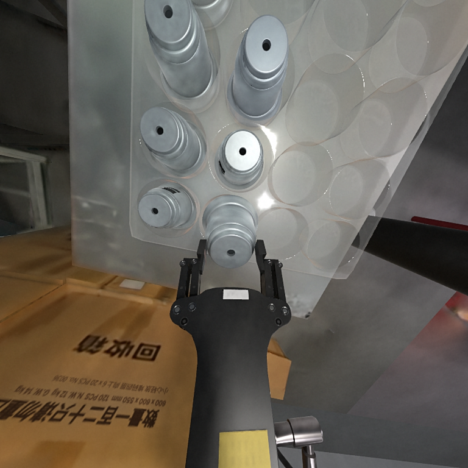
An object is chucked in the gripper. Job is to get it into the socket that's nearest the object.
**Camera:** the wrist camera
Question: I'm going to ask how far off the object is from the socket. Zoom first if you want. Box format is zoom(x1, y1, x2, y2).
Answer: zoom(180, 160, 280, 260)
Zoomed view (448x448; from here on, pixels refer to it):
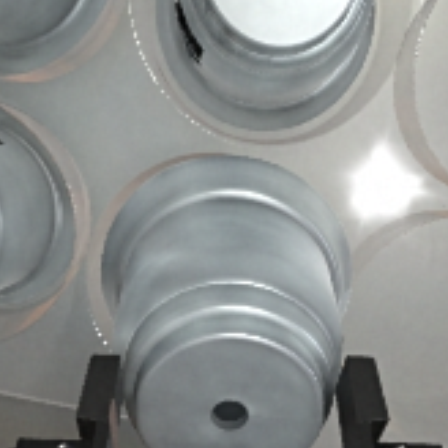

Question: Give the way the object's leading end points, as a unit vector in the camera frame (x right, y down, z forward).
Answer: [-0.03, -0.50, 0.87]

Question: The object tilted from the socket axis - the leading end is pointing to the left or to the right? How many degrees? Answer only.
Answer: 0 degrees

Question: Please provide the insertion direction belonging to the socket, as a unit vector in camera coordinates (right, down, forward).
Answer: [-0.02, -0.29, 0.96]

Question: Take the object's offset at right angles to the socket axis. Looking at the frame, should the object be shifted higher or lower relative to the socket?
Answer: Lower

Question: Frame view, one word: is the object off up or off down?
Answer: up

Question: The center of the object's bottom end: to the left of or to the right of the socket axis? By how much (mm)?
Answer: 7 mm right

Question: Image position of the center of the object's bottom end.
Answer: [227, 279]

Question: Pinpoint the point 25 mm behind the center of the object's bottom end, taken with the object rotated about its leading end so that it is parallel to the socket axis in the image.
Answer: [227, 295]

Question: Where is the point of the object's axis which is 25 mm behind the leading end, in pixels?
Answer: [228, 311]

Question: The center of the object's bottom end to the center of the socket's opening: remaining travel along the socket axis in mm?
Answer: Can't tell exactly from nearly end-on: roughly 9 to 35 mm. A side view would settle it.

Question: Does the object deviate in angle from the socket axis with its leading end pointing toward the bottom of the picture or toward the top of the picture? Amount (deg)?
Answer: 13 degrees up

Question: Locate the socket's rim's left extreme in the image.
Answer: [84, 283]

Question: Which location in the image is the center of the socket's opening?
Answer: [211, 282]

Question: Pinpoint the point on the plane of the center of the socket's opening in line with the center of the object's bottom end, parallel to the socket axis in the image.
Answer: [227, 269]
